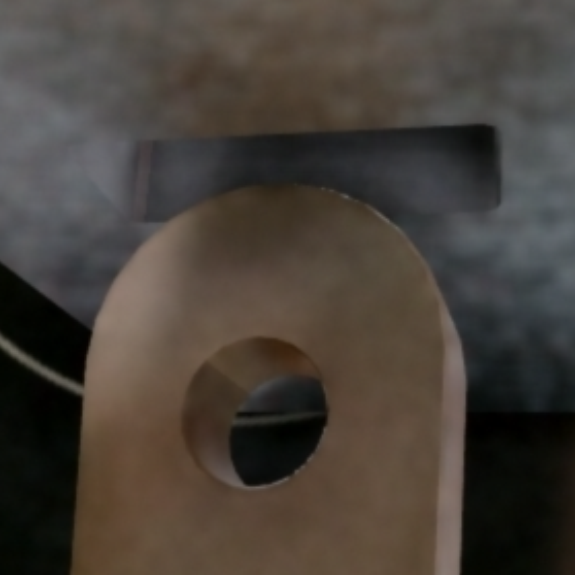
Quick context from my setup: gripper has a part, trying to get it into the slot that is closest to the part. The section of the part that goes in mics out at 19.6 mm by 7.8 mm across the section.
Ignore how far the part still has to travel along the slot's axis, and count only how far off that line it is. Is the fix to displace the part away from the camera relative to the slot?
No
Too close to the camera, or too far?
Too far.
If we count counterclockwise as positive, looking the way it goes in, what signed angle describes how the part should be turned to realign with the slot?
-5°
